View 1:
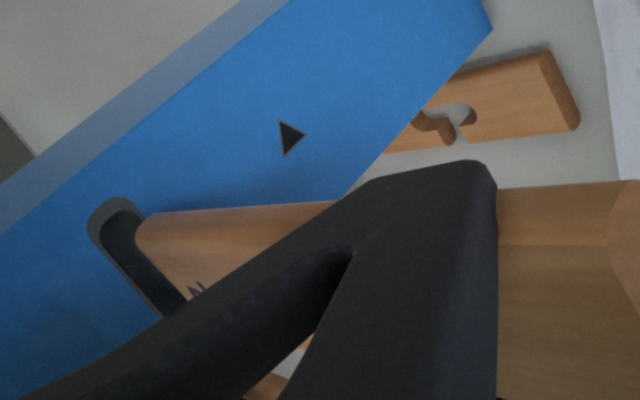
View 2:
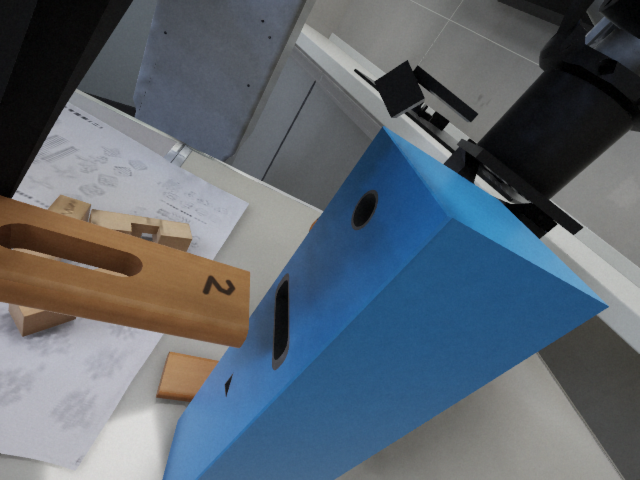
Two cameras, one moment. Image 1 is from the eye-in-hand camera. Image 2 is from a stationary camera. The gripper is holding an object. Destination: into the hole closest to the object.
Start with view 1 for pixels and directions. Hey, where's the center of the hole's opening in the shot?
[153, 269]
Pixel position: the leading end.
[191, 272]
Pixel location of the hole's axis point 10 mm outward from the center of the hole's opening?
[175, 274]
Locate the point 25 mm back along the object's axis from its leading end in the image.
[258, 279]
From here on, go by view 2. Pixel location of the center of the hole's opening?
[281, 316]
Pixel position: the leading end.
[244, 306]
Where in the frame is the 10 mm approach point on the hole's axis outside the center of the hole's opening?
[252, 307]
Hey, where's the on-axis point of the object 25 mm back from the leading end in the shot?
[159, 284]
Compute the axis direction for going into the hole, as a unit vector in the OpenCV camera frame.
[0.85, 0.37, 0.37]
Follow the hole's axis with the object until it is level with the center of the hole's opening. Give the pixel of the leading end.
[278, 317]
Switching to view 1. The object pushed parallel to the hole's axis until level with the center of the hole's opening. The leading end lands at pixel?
[163, 267]
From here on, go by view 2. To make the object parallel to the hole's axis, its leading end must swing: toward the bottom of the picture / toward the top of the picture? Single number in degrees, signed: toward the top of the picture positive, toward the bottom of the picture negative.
-3
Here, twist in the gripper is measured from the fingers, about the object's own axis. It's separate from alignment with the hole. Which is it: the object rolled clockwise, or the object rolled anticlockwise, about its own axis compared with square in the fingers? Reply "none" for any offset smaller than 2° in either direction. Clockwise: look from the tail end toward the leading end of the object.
none
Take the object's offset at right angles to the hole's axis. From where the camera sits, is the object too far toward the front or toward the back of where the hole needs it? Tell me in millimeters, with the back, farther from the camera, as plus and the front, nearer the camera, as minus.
+2 mm
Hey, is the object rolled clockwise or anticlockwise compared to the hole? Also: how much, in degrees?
Anticlockwise, 2°
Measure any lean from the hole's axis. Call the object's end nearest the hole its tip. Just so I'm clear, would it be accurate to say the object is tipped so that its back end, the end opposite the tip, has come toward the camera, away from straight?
Yes
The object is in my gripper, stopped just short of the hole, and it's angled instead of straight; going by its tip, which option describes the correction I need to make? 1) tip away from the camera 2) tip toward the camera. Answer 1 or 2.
2
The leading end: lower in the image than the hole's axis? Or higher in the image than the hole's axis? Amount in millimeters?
0 mm
